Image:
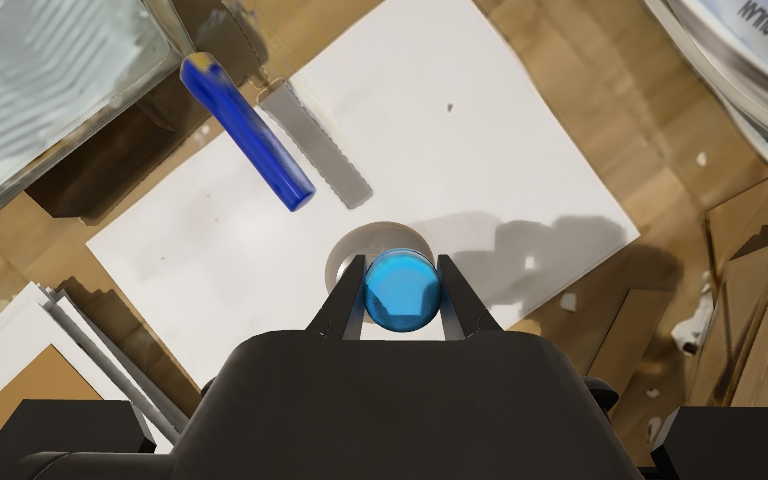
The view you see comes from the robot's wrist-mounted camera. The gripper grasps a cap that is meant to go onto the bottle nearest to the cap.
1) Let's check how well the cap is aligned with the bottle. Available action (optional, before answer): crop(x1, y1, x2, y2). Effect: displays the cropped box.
crop(300, 140, 540, 380)
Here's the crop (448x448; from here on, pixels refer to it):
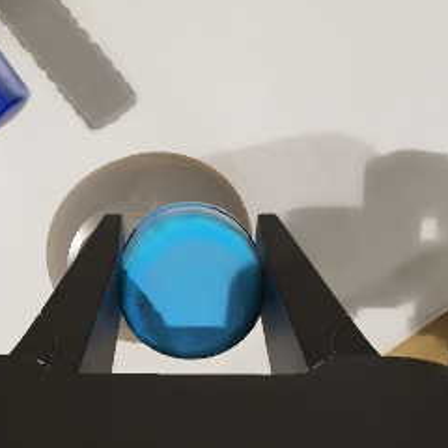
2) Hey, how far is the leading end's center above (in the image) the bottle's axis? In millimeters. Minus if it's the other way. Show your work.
Leading end at [190, 270], bottle at [128, 273]
Gap along the axis ≈ 4.1 mm
Pushed straight on, it lands at [189, 267]
Its miss has a component of 6.3 px up in the image
Scale that way ≈ 4.21 px/mm
Offset = 6.3 / 4.21 = 1.5 mm
Final answer: 1.5
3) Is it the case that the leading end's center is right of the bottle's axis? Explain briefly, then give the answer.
Leading end at [190, 270], bottle at [128, 273]
Gap along the axis ≈ 4.1 mm
Pushed straight on, it lands at [189, 267]
Its miss has a component of 61.4 px right
Scale that way ≈ 4.26 px/mm
Offset = 61.4 / 4.26 = 14.4 mm
Final answer: yes
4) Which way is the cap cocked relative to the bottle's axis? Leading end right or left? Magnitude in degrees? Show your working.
Leading end at [190, 270]
10 mm back along its center line: [191, 282]
If it were straight, that would be at [190, 280]
The difference has a component of 1.1 px right
At about 4.68 px/mm, that's 1.1 / 4.68 = 0.2 mm
Its rear end leans asin(0.2 / 10) = 1° that way, so its leading end points left
Final answer: left, 1°
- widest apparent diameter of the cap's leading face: 140 px
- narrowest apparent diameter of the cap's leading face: 135 px
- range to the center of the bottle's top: 16.5 cm
